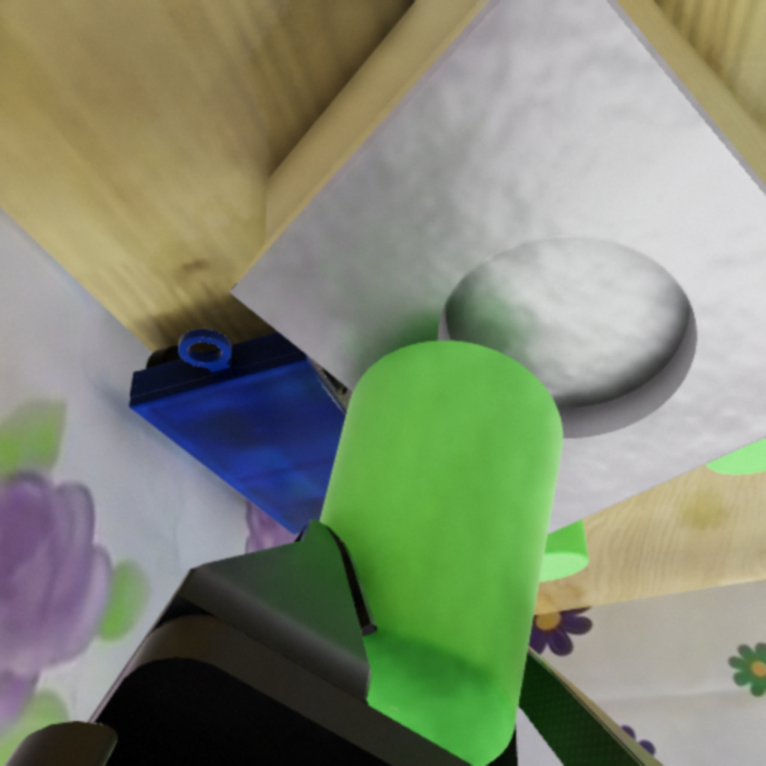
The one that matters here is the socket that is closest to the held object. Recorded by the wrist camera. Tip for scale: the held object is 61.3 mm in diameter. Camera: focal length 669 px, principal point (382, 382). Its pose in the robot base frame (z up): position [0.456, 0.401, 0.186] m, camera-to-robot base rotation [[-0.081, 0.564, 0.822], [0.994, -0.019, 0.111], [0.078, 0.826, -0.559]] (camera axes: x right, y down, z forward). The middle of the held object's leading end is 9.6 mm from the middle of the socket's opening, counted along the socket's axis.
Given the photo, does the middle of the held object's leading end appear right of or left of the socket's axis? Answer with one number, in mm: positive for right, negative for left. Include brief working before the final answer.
Leading end at (451, 435), socket at (561, 348)
Gap along the axis ≈ 9.6 mm
Pushed straight in, it lands at (456, 412)
Its miss has a component of 95.6 px left
Scale that way ≈ 3.65 px/mm
Offset = 95.6 / 3.65 = 26.2 mm
Answer: -26.2
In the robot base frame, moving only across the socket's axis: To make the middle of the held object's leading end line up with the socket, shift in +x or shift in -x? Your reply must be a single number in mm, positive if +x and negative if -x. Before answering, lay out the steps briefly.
Move right ≈ 26.2 mm, along [-0.16, 0.95, 0.28]
Move away from the camera ≈ -27.6 mm, along [0.96, 0.08, 0.28]
x: 26.2 × -0.16 + -27.6 × 0.96 = -30.7 mm
Answer: -30.7
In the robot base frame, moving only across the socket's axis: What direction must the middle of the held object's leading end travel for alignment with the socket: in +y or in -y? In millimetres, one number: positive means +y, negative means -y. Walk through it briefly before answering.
Move right ≈ 26.2 mm, along [-0.16, 0.95, 0.28]
Move away from the camera ≈ -27.6 mm, along [0.96, 0.08, 0.28]
y: 26.2 × 0.95 + -27.6 × 0.08 = 22.7 mm
Answer: 22.7
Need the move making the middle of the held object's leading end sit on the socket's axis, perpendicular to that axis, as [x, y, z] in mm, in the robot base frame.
[-30.5, 22.7, -0.4]
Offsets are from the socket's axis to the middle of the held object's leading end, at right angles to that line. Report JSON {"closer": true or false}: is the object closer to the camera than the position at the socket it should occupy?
{"closer": false}
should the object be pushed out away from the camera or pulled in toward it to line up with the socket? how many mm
pulled in toward the camera, 27.6 mm
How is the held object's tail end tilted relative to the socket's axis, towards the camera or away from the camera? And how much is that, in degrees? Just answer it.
towards, 8 degrees
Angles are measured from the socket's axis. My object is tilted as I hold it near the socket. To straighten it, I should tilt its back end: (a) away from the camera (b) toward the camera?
a
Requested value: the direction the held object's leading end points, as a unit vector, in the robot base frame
[0.37, 0.31, -0.88]
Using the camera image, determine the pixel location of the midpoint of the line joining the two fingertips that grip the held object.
(404, 613)
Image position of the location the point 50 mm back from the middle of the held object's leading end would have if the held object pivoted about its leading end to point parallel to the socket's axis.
(421, 585)
